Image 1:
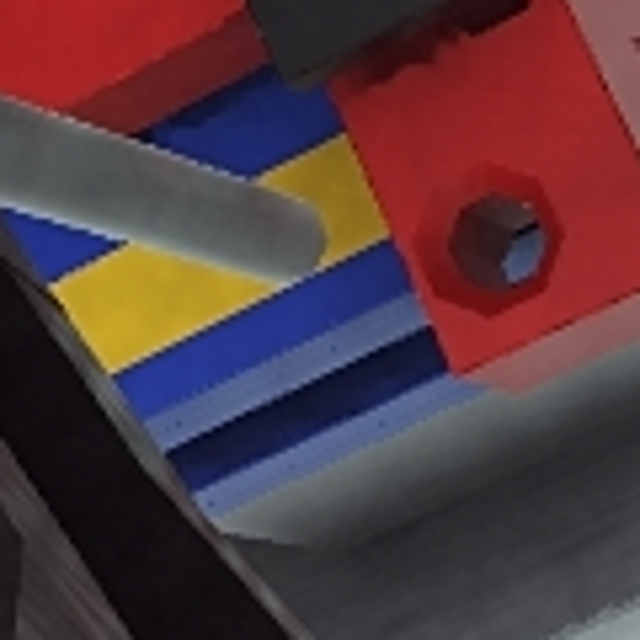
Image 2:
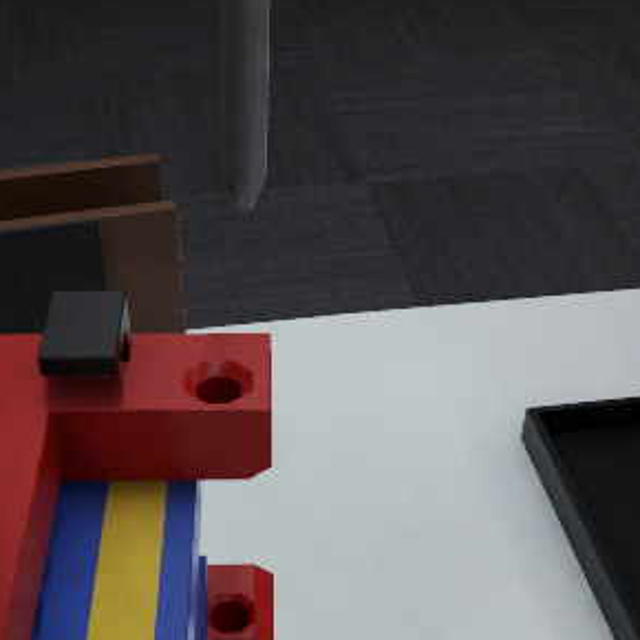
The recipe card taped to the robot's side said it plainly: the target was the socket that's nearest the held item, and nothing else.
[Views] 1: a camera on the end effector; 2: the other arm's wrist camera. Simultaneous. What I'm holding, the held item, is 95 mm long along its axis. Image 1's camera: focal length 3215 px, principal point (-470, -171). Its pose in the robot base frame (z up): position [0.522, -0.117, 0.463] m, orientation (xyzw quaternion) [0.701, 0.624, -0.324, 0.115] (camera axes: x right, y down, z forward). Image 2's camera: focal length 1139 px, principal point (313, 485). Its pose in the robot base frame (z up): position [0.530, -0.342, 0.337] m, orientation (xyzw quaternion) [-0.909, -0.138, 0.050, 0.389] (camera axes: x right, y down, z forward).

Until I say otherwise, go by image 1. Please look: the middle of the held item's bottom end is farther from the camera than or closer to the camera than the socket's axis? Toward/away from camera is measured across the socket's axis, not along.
closer
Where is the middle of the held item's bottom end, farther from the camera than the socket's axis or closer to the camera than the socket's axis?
closer
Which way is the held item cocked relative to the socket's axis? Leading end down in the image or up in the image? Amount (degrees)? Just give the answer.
0.6° up
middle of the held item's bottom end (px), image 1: (312, 248)
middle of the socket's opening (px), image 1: (486, 238)
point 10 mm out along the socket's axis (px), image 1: (437, 219)
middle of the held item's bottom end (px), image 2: (244, 207)
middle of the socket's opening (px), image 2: (218, 381)
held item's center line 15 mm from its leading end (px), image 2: (244, 106)
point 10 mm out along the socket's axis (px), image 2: (215, 331)
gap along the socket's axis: 33.3 mm
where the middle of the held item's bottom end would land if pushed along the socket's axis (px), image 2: (249, 389)
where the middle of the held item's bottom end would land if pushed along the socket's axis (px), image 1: (489, 310)
